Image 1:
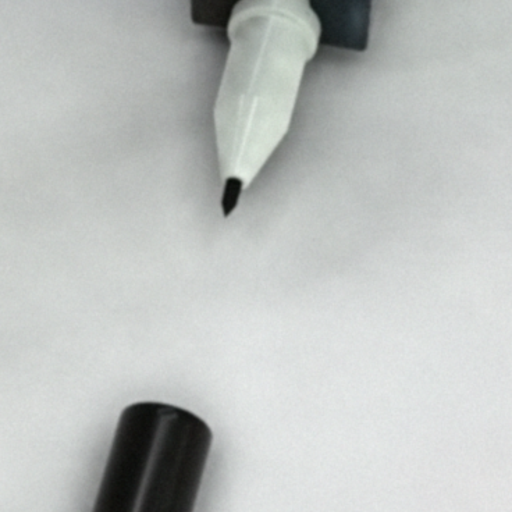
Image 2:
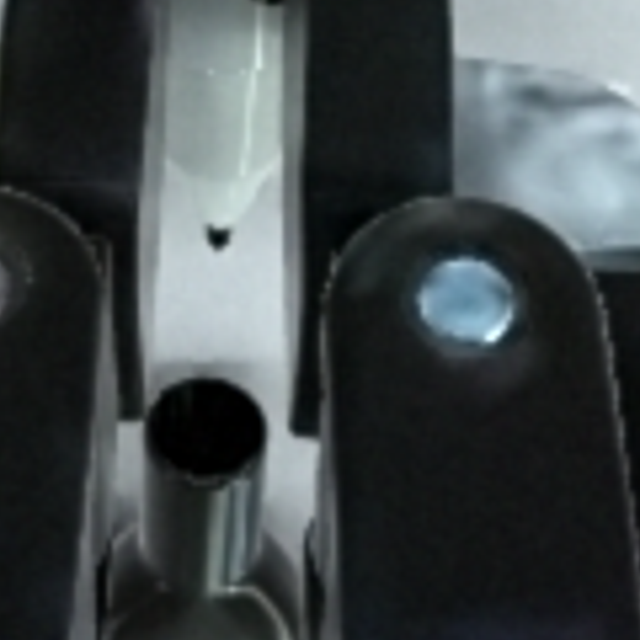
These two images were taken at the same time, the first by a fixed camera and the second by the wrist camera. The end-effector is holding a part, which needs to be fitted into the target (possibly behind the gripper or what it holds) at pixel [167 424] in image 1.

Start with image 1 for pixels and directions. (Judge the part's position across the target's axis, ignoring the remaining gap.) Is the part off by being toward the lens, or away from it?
Toward the lens, 1.9 mm.
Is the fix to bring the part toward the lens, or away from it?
Away from the lens, 1.9 mm.
